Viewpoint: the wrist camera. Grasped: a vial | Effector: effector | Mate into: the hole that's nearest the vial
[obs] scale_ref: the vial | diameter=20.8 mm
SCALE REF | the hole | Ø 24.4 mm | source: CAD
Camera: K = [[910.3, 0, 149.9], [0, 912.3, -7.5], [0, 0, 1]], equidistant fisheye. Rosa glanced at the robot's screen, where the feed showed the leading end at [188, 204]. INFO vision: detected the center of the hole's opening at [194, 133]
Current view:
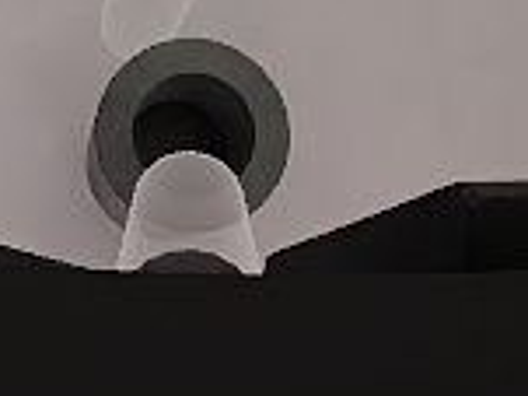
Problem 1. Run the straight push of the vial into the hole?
Not yet. Tilt the vial's back end 8.2 deg to the right and 19.0 deg toward the top of the picture, pivoting on its leading end. Move the vial 0.0018 m to the right and 0.0141 m toward the top of the picture. Then slide it straight in.
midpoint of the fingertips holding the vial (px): [187, 316]
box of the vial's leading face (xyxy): [133, 150, 243, 255]
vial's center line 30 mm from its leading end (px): [188, 253]
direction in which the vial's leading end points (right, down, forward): [0.04, -0.03, 1.00]
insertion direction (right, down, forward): [-0.11, 0.29, 0.95]

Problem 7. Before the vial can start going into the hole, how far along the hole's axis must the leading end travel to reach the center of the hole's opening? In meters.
Hard to tell from nearly end-on: roughly 0.0000 to 0.0170 m. A side view would settle it.
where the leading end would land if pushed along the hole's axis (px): [185, 205]
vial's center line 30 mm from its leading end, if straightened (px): [216, 190]
